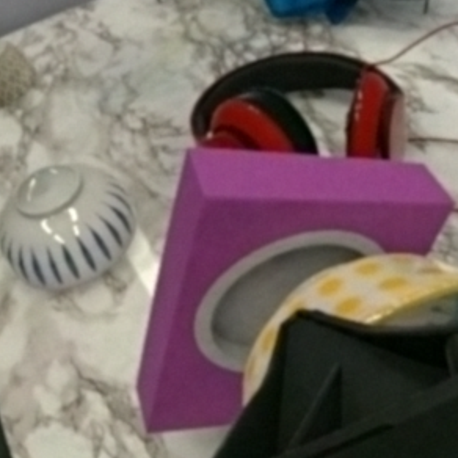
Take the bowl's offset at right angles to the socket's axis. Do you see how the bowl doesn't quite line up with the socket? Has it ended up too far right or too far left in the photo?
It's ended up too far right.
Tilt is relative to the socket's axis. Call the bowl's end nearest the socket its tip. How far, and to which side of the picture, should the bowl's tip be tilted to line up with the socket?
5.5° to the right
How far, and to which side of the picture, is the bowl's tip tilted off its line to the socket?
5.5° to the left
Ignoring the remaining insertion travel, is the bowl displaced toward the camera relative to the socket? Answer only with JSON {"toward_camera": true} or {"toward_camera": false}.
{"toward_camera": true}
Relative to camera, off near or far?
Near
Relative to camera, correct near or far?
Far
